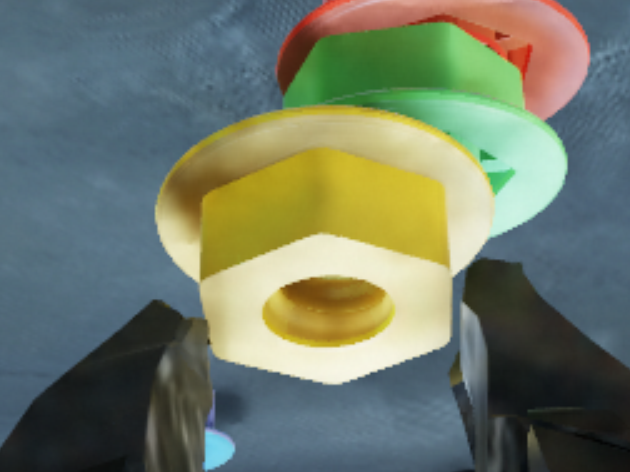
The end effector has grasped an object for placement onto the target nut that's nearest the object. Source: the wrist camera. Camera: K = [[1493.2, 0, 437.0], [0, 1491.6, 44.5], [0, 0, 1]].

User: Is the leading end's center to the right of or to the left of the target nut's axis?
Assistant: left
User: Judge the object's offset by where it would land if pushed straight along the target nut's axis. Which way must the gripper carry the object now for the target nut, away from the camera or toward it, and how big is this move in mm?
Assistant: Away from the camera, 3.8 mm.
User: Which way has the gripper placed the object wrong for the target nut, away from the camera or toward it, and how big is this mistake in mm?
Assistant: Toward the camera, 3.8 mm.
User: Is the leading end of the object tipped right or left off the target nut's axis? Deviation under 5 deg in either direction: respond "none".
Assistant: none
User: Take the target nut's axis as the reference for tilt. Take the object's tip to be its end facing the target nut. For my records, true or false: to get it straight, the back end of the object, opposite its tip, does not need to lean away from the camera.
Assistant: False
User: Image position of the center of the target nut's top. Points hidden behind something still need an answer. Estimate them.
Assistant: (406, 186)
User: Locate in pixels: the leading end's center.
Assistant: (326, 208)
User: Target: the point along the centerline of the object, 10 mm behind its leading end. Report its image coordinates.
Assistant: (328, 290)
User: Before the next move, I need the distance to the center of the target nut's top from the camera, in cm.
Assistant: 16.0 cm
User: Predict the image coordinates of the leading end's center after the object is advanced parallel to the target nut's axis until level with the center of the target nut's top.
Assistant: (325, 173)
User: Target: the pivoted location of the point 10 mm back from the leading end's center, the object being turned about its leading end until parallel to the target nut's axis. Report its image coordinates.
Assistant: (328, 298)
